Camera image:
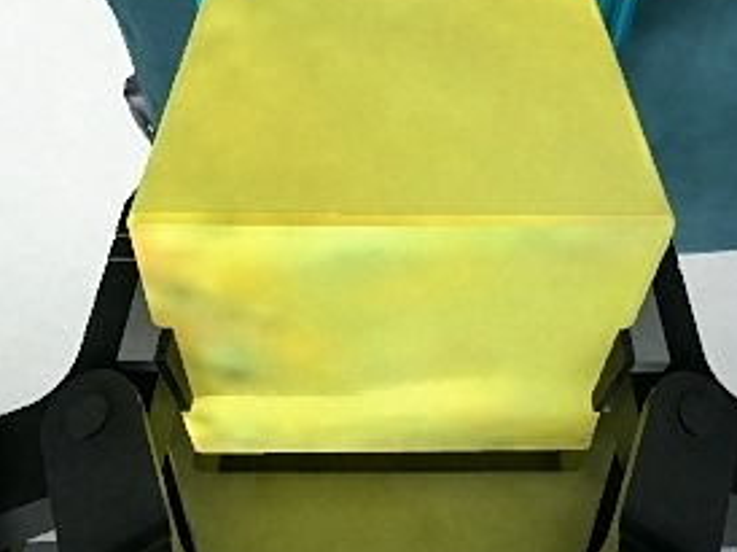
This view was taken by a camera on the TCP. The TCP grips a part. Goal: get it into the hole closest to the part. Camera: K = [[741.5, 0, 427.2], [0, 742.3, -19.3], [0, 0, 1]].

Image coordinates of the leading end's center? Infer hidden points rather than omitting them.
(395, 279)
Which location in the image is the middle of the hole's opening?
(395, 288)
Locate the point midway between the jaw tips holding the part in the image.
(399, 177)
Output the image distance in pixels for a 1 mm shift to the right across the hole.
4.5
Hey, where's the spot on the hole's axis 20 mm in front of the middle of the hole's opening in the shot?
(397, 235)
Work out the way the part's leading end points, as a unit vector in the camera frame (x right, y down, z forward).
[-0.05, 0.81, 0.59]
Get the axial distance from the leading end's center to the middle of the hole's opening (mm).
2.6
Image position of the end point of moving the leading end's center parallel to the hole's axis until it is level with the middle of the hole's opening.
(395, 286)
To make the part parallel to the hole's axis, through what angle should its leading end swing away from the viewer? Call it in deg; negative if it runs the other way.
1
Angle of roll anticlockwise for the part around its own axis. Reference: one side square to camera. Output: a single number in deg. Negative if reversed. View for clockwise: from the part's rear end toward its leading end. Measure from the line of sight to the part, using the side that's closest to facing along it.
2
